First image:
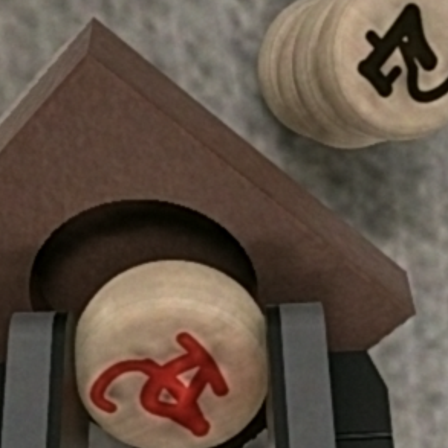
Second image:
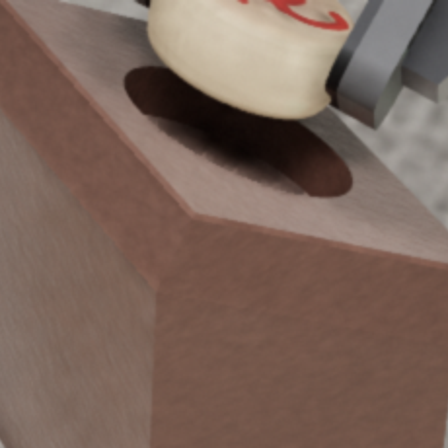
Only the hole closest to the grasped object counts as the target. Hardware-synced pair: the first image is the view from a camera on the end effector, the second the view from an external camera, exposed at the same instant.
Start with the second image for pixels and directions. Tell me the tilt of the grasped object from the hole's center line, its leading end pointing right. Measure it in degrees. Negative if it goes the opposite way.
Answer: 1
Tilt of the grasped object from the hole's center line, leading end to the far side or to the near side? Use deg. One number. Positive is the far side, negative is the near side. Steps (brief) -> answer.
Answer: If it were straight, the grasped object would be seen about 73° from end-on
It's seen about 68° from end-on
Its rear end leans 73 - 68 = 5° to the near side, so its leading end points to the far side
Answer: 5
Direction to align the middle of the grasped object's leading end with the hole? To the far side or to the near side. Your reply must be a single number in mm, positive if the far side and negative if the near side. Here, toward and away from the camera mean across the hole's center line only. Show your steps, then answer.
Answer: The second image: leading end at (233, 71), hole at (238, 131)
The first image: leading end at (173, 334), hole at (144, 296)
Let g be the gap along the axis, d the offset away from the second image's camera, and s the offset to the right in the second image
s ≈ -3.7 mm
In the second image it looks 6.2 mm out along the axis: 0.95 g + 0.31 d = 6.2
In the first image it looks 4.6 mm out along the axis: 0.6 g + 0.77 d + 0.2 s = 4.6
Solving: g = 5.7 mm, d = 2.5 mm
Answer: -2.5
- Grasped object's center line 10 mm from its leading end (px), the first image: (172, 379)
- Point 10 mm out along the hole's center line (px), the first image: (140, 344)
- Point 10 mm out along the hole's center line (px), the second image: (273, 59)
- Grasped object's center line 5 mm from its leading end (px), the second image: (250, 36)
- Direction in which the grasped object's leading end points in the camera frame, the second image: [-0.39, 0.81, 0.44]
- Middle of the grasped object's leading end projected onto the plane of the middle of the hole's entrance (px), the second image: (213, 112)
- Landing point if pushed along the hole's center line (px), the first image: (174, 307)
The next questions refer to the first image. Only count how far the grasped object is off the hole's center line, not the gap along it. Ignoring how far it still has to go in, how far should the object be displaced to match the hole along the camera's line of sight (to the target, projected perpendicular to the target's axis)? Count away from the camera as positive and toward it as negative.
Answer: -1.5 mm
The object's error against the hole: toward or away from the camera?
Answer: Away
